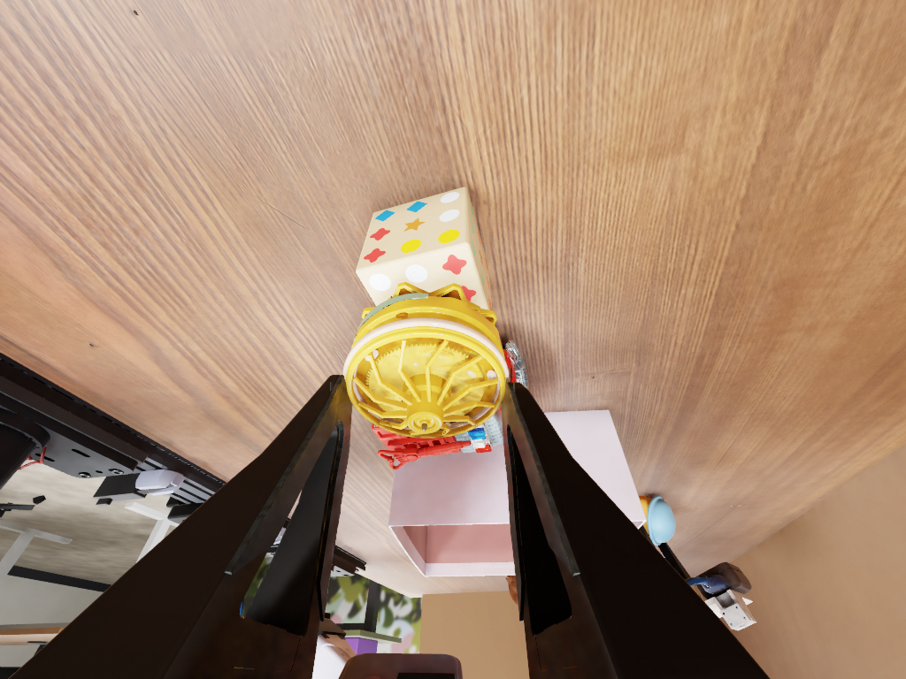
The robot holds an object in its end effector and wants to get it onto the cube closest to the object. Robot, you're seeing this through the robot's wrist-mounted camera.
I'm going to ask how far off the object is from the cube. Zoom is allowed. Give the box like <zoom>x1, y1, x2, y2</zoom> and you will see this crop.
<zoom>150, 140, 620, 610</zoom>
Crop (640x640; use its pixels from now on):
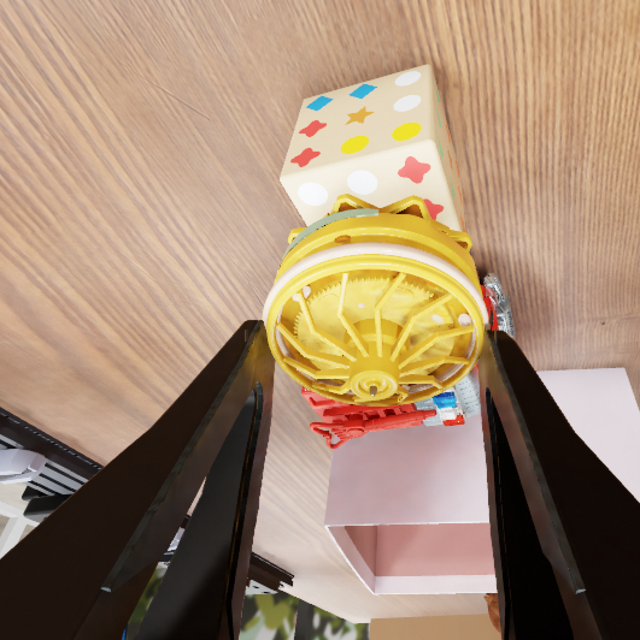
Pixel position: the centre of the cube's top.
(380, 221)
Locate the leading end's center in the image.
(380, 271)
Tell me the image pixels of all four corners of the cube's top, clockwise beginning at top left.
(277, 180), (434, 140), (469, 256), (340, 283)
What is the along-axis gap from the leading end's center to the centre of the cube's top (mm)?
35 mm
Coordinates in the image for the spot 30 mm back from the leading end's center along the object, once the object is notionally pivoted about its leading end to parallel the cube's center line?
(374, 371)
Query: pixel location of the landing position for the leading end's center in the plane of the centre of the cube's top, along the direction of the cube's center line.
(385, 187)
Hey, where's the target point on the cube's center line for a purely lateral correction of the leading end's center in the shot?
(375, 305)
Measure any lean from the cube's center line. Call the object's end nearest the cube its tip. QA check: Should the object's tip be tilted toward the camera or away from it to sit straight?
The tip should be tilted 6° toward the camera.
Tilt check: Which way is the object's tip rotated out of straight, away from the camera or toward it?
The tip is rotated 6° away from the camera.
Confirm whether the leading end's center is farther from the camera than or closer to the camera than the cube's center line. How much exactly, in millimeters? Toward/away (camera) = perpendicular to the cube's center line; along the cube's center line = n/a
Closer, 14 mm
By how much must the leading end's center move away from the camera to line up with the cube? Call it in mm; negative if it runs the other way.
14
